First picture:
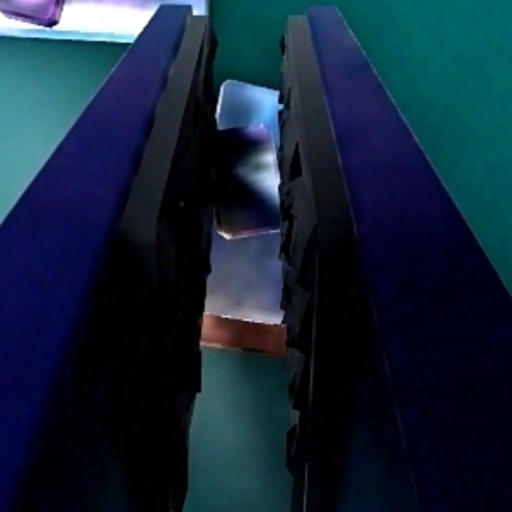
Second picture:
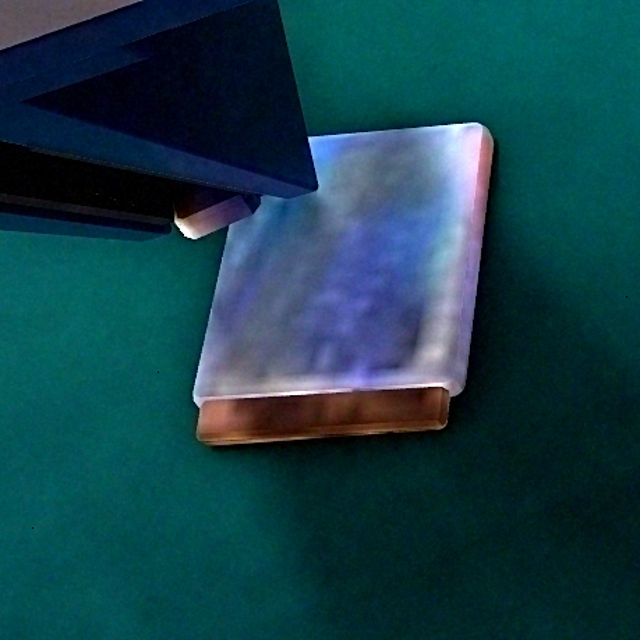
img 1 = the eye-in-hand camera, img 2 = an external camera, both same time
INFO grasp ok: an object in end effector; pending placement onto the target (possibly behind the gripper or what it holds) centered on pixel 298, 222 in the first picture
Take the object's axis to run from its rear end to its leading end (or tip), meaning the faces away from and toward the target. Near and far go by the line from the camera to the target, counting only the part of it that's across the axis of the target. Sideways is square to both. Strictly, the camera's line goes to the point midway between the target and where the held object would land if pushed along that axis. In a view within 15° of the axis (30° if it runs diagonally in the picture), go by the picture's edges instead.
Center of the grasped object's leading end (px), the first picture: (245, 182)
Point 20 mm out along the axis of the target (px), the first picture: (315, 212)
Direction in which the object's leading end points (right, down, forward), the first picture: [-0.02, 0.14, 0.99]
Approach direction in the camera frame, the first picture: [-0.07, 0.11, 0.99]
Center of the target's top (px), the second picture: (336, 266)
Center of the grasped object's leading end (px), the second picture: (216, 179)
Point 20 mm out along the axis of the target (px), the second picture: (264, 150)
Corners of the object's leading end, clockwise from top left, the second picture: (173, 149), (246, 117), (262, 210), (186, 243)
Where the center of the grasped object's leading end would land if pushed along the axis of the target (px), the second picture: (265, 252)
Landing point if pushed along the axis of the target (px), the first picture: (242, 193)
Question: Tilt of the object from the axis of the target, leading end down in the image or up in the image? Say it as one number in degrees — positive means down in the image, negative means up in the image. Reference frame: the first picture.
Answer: 2
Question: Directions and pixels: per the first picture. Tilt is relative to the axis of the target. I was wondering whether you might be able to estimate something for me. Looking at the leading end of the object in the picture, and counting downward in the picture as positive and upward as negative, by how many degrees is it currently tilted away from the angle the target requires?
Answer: +2°
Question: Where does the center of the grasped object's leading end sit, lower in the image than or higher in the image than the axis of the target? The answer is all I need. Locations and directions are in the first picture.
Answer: Higher
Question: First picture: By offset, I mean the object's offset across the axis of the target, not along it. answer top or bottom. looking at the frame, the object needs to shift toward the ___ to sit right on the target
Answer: bottom
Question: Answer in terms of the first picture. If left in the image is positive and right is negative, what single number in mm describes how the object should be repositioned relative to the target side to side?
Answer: -8.2 mm
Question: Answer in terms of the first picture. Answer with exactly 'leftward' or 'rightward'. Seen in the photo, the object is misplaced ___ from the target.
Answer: leftward
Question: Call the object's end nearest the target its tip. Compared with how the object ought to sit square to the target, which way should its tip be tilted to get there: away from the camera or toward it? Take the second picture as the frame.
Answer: Away from the camera
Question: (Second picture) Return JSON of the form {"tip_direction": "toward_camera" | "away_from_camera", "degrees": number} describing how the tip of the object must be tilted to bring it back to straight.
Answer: {"tip_direction": "away_from_camera", "degrees": 3}
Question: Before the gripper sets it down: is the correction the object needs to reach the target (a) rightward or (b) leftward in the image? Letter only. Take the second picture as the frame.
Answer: a
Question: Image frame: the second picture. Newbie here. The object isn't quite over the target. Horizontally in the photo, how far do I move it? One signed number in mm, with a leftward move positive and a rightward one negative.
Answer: -5.5 mm
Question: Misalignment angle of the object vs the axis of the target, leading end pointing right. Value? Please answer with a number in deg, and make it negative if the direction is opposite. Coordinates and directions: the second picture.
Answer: 1
